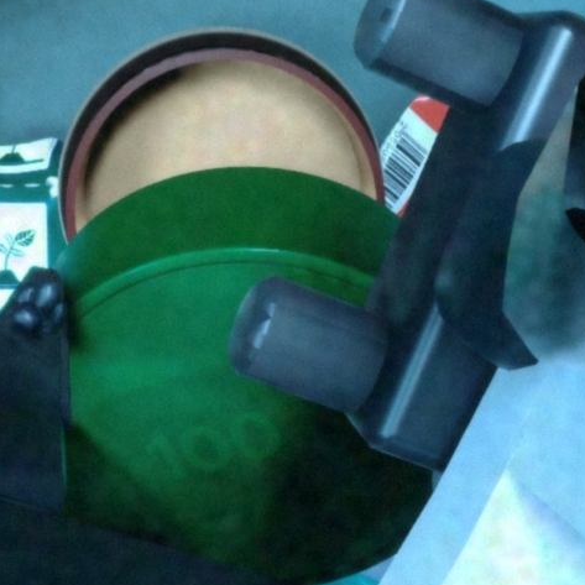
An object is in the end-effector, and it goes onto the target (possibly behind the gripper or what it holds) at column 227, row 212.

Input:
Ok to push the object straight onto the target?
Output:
No. Swing the object's tail end 4° right and 22° up in the image, pivoting on its leading end. Shift the object 2 mm left and 17 mm up in the image. Then push it straight on.
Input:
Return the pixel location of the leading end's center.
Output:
x=249, y=352
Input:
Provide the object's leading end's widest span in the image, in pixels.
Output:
428 px
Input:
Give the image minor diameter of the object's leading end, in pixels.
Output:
335 px
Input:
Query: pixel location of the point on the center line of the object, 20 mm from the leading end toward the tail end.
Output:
x=246, y=439
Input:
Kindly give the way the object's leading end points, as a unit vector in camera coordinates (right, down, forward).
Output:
[0.02, -0.58, 0.82]
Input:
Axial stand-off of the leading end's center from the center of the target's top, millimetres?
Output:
Hard to tell when looking along the axis: about 31 to 53 mm. A side view would help.
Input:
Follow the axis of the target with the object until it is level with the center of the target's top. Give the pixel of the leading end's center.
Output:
x=238, y=301
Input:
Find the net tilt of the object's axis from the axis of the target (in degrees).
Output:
23°
